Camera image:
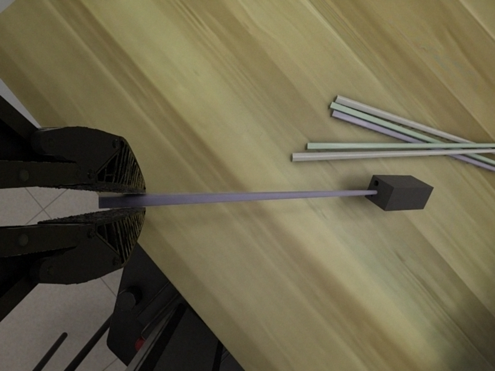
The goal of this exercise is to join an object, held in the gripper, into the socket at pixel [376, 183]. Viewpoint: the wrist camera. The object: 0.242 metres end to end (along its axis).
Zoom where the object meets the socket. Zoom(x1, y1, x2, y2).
zoom(330, 140, 430, 240)
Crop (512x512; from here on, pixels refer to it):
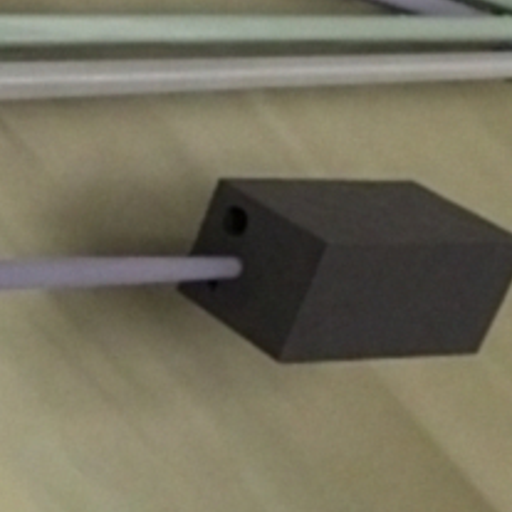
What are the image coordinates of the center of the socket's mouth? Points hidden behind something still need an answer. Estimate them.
(235, 221)
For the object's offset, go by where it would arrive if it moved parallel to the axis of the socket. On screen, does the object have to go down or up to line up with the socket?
Up
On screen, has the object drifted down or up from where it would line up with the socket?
Down
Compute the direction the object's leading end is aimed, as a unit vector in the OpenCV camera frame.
[0.90, -0.01, 0.44]
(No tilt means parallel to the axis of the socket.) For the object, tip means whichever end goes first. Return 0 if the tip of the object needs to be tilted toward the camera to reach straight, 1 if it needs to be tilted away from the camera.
0
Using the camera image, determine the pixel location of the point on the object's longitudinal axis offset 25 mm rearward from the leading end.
(138, 270)
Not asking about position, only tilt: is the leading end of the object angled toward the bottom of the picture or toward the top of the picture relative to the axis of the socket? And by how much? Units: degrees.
up, 1 degree
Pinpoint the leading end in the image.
(234, 267)
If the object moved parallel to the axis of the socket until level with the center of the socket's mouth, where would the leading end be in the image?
(235, 267)
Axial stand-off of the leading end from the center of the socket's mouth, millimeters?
0 mm
